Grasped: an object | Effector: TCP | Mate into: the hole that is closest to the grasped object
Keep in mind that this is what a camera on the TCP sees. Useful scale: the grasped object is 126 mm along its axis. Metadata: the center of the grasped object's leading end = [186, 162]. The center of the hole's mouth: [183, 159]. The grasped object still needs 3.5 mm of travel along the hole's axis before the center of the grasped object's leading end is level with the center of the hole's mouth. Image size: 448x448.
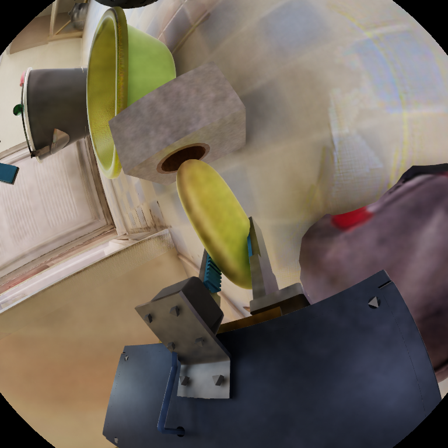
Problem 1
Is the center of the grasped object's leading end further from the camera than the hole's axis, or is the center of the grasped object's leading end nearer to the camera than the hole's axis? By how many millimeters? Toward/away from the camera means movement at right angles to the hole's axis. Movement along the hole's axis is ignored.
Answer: Can't tell exactly from this view: probably between 2.0 mm nearer and 9.0 mm further. I'd look again from closer, or from another side.

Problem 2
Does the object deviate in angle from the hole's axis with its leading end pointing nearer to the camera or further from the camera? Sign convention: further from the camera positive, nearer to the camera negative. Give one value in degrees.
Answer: 5

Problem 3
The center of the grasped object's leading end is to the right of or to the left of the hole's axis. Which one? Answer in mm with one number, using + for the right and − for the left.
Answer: 1.0

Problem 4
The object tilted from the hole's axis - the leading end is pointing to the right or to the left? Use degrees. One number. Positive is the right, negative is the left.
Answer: -4

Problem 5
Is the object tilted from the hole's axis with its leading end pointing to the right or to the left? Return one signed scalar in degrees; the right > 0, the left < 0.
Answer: -4
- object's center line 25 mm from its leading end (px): [199, 185]
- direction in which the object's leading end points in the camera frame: [-0.49, -0.87, 0.06]
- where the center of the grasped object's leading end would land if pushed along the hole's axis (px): [184, 159]
